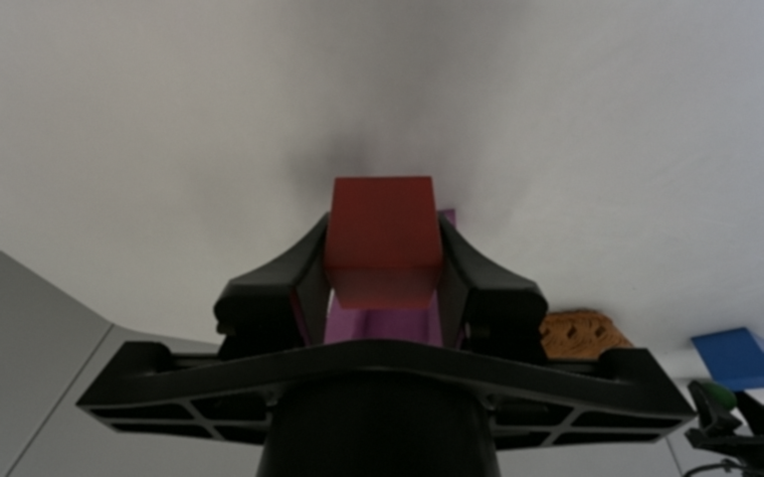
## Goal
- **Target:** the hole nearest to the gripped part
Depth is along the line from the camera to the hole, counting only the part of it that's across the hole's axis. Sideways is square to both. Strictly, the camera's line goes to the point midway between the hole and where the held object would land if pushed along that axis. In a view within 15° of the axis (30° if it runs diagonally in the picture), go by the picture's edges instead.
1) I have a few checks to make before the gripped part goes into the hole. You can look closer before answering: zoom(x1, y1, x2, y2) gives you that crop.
zoom(310, 160, 510, 360)
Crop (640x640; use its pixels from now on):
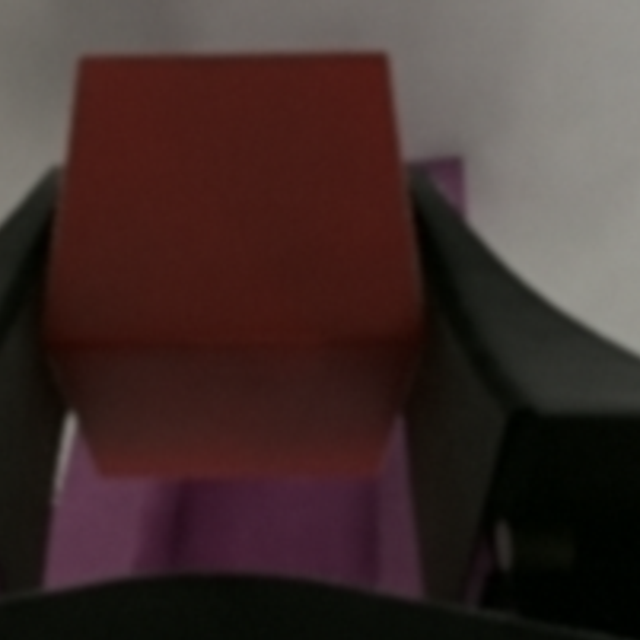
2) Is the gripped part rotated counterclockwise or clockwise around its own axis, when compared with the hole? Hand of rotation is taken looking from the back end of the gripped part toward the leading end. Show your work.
Across its leading end, its midline runs from x=106, y=348 to x=369, y=346
Matched to the hole, that would run from x=108, y=337 to x=369, y=357
So it's rolled about 5° counterclockwise
Answer: counterclockwise
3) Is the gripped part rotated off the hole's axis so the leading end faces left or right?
left
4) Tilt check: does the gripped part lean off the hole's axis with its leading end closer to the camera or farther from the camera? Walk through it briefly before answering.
Leading end at x=237, y=347
30 mm back along its center line: x=235, y=254
If it were straight, that would be at x=189, y=239
The difference has a component of 28.2 px closer to the camera
At about 4.9 px/mm, that's 28.2 / 4.9 = 5.8 mm
Its back end leans asin(5.8 / 30) = 11° that way, so its leading end points farther from the camera
Answer: farther
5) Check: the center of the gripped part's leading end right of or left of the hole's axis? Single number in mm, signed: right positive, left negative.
5.7
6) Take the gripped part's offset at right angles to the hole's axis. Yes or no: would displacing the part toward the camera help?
Yes
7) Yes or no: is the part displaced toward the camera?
No
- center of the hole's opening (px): x=260, y=465
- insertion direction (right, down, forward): [0.25, 0.62, 0.74]
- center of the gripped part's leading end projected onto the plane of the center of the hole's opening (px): x=278, y=437
